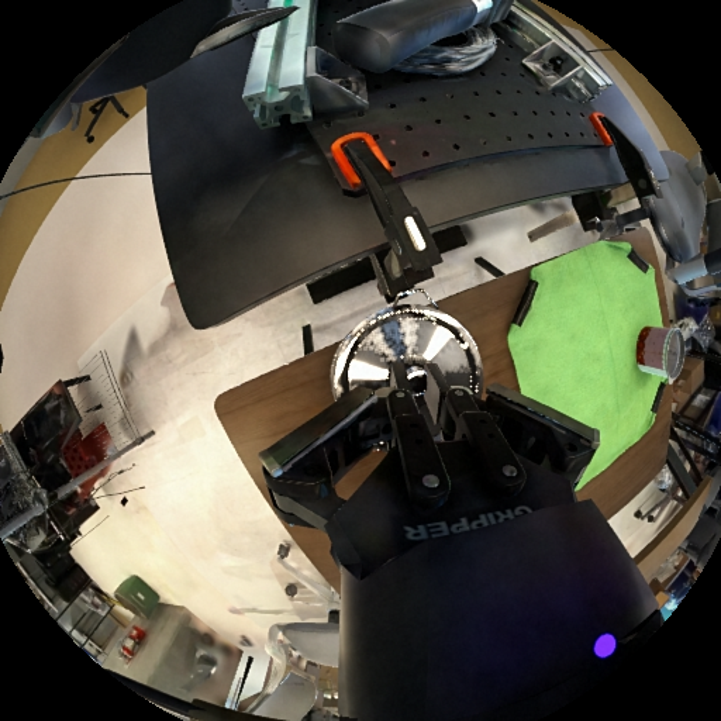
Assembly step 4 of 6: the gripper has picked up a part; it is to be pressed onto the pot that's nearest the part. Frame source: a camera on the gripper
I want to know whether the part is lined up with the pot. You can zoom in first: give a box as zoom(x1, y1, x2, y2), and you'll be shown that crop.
zoom(290, 260, 530, 500)
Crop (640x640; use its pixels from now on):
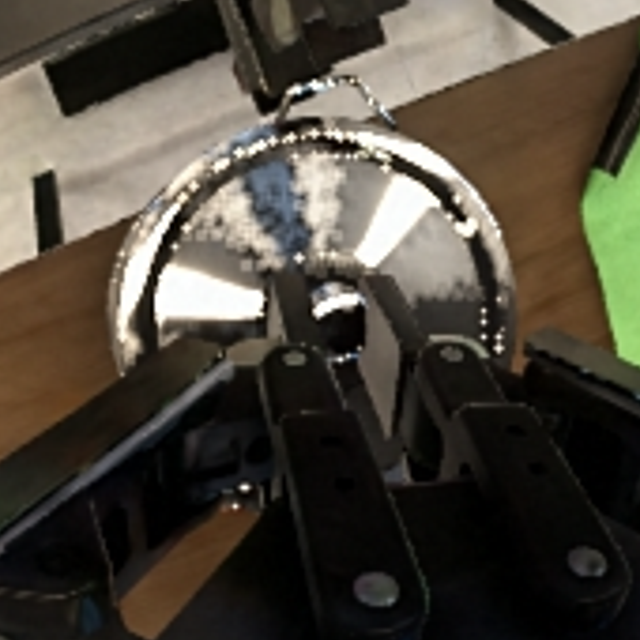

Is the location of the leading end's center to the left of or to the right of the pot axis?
Right

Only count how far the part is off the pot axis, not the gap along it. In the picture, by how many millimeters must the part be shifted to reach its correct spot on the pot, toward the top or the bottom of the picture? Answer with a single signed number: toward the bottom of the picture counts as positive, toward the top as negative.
+7.6 mm

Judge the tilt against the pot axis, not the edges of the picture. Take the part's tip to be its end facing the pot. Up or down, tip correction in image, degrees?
Up 11°

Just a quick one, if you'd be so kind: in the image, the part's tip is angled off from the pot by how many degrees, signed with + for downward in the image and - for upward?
+11°

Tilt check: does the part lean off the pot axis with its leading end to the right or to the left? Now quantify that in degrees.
0 degrees

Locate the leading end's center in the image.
(326, 320)

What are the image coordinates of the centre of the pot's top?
(275, 315)

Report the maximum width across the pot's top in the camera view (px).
331 px

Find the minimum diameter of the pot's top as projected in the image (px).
320 px

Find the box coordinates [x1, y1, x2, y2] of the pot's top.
[109, 145, 436, 468]

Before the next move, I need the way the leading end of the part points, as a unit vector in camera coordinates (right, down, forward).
[0.01, 0.03, 1.00]

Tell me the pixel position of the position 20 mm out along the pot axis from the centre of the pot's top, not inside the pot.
(283, 331)

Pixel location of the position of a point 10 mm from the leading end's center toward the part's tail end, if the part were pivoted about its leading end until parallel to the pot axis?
(333, 330)

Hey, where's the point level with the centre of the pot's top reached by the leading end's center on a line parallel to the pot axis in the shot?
(301, 289)
